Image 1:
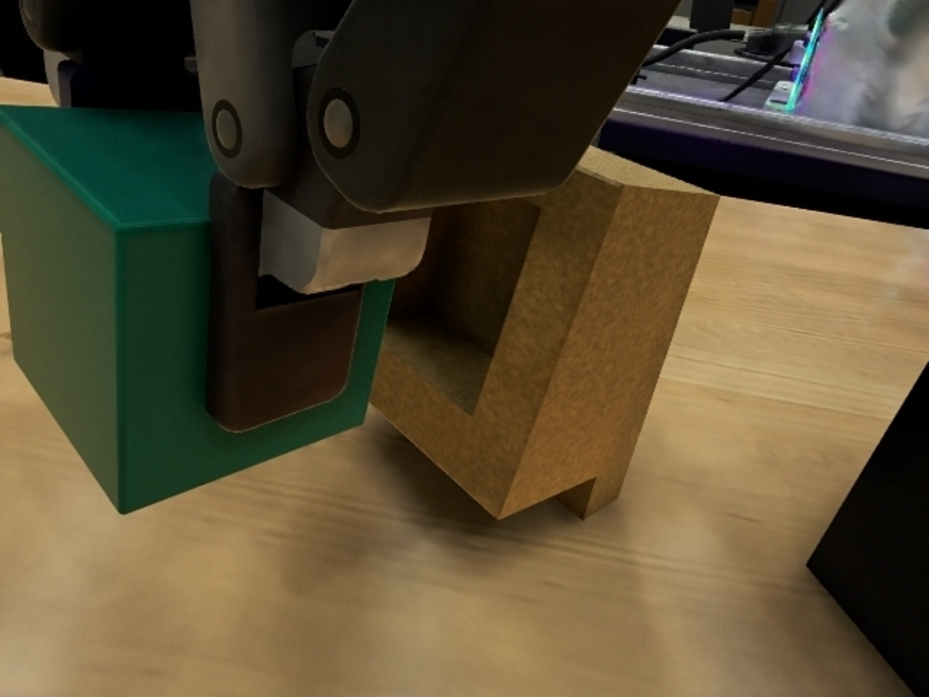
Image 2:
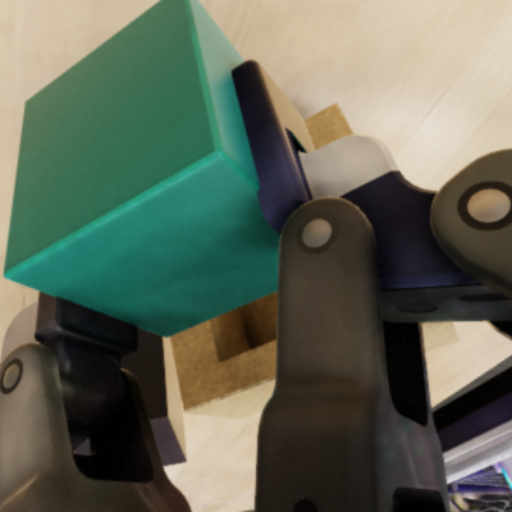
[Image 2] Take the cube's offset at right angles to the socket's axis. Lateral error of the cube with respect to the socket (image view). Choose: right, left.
Right
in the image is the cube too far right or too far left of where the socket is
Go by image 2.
too far right
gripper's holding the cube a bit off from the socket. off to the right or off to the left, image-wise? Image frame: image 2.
to the right
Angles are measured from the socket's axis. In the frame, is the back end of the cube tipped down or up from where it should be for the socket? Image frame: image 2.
up
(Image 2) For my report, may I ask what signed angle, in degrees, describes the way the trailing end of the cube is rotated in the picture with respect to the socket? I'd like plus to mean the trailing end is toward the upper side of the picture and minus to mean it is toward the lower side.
+3.4°
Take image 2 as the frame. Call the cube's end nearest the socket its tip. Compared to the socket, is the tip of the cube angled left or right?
Right.
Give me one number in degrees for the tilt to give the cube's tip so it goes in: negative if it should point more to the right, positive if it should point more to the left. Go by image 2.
+4.9°
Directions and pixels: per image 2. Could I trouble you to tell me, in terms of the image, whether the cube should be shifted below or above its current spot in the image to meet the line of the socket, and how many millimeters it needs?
Above, 1 mm
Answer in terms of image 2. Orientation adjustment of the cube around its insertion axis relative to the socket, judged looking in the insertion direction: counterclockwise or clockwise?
counterclockwise
